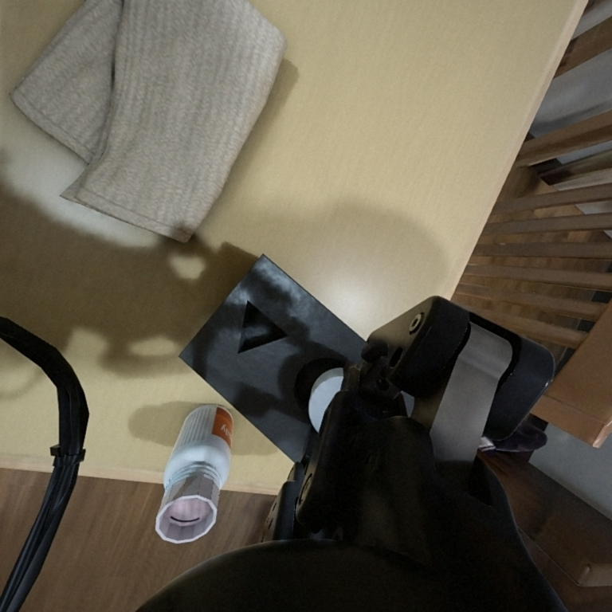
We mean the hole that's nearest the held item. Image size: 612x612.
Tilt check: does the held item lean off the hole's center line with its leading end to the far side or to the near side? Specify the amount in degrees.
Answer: 0.4° to the near side
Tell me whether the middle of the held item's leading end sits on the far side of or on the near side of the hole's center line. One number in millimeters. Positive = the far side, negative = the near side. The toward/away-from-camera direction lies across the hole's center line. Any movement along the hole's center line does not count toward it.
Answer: 4.4
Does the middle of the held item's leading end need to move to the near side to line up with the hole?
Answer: Yes
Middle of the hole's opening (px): (326, 390)
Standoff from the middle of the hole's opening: 6.7 mm
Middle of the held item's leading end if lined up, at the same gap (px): (326, 394)
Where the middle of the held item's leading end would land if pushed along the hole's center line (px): (341, 395)
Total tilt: 2.3°
